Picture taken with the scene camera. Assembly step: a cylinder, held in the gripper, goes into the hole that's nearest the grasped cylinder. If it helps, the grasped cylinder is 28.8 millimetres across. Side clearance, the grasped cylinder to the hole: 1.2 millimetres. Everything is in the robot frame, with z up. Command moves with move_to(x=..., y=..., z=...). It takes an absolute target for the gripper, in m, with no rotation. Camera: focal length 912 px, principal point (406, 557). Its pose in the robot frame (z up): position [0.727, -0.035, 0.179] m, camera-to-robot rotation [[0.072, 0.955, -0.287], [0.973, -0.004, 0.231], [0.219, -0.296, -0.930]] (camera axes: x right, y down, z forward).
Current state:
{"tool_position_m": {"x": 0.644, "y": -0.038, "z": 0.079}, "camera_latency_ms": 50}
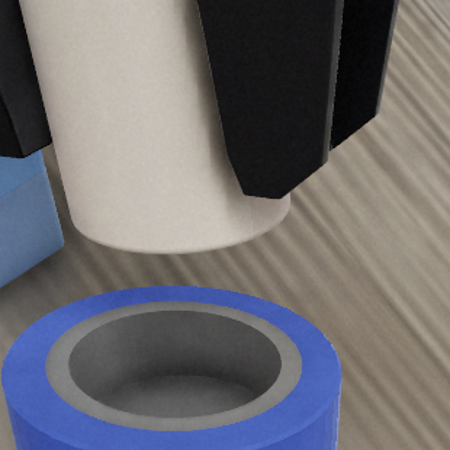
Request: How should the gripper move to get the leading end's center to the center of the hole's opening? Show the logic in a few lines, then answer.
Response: Now at {"x": 0.644, "y": -0.038, "z": 0.079}
Move by {"x": 0.011, "y": -0.001, "z": -0.020}
x: 0.644 + 0.011 = 0.655
y: -0.038 - 0.001 = -0.039
z: 0.079 - 0.020 = 0.059
Answer: move_to(x=0.655, y=-0.039, z=0.059)
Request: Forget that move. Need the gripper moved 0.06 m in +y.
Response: move_to(x=0.644, y=0.022, z=0.079)
